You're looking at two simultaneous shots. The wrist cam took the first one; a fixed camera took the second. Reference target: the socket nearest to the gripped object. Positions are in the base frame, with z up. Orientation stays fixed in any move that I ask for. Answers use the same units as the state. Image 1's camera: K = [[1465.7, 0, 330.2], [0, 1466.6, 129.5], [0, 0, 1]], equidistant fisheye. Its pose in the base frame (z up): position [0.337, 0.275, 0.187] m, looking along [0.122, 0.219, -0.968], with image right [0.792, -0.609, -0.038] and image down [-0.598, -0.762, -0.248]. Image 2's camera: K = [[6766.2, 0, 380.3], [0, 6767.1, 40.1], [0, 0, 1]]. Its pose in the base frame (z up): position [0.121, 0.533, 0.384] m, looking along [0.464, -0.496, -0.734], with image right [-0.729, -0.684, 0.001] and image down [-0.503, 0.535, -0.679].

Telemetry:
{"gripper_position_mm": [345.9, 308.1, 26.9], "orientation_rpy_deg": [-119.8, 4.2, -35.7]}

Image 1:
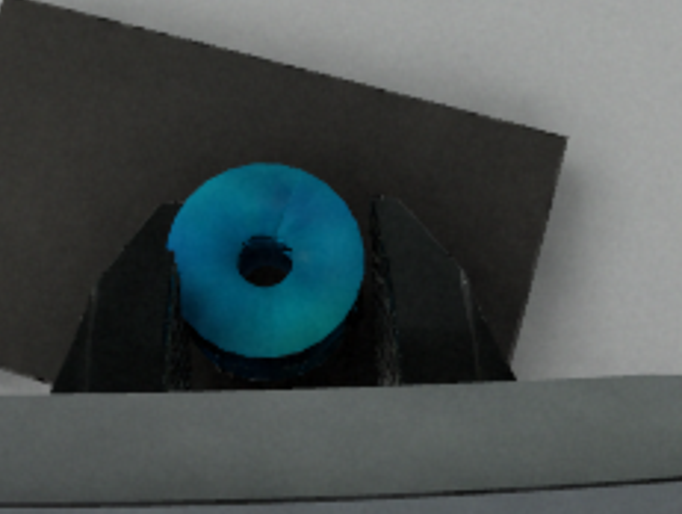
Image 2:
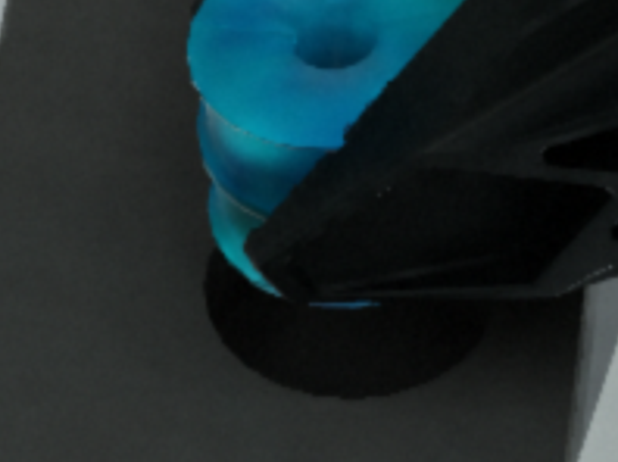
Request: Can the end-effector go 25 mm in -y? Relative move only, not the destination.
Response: [0.0, -25.0, 0.0]
